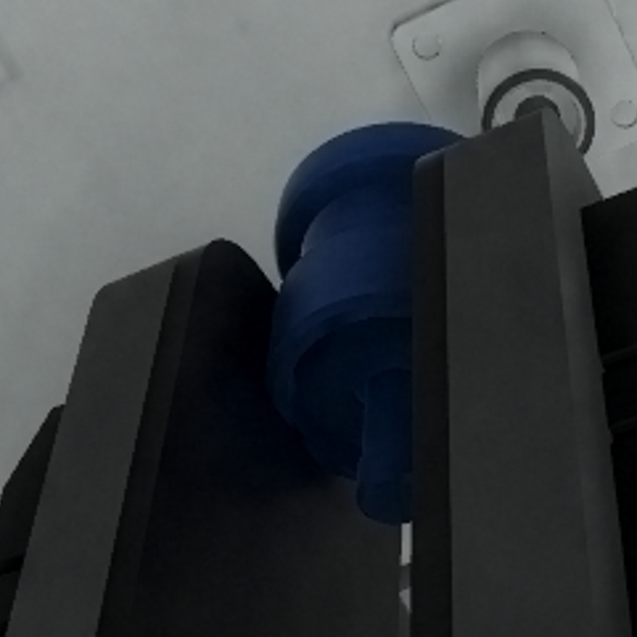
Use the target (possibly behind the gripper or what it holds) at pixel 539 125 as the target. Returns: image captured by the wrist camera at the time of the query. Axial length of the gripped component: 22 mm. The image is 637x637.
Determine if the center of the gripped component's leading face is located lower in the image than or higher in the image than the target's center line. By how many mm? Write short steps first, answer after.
Leading end at [403, 222], target at [539, 125]
Gap along the axis ≈ 25.8 mm
Pushed straight on, it lands at [409, 114]
Its miss has a component of 10.3 px up in the image
Scale that way ≈ 13.17 px/mm
Offset = 10.3 / 13.17 = 0.8 mm
=> higher, 0.8 mm

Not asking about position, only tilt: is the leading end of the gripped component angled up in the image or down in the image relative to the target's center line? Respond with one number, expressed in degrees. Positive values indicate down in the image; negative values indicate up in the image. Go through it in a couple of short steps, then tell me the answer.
Leading end at [403, 222]
20 mm back along its center line: [390, 469]
If it were straight, that would be at [395, 357]
The difference has a component of 121.0 px down in the image
At about 19.37 px/mm, that's 121.0 / 19.37 = 6.2 mm
Its back end leans asin(6.2 / 20) = 18° that way, so its leading end points up in the image
=> -18

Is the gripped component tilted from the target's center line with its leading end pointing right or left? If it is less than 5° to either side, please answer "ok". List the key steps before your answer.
Leading end at [403, 222]
20 mm back along its center line: [390, 469]
If it were straight, that would be at [395, 357]
The difference has a component of 6.4 px left
At about 21.35 px/mm, that's 6.4 / 21.35 = 0.3 mm
Its back end leans asin(0.3 / 20) = 1° that way, so its leading end points right
=> ok

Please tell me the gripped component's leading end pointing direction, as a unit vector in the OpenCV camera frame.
[0.02, -0.68, 0.74]

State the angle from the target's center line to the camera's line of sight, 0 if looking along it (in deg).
15°

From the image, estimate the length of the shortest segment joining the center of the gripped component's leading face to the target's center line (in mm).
9.6 mm
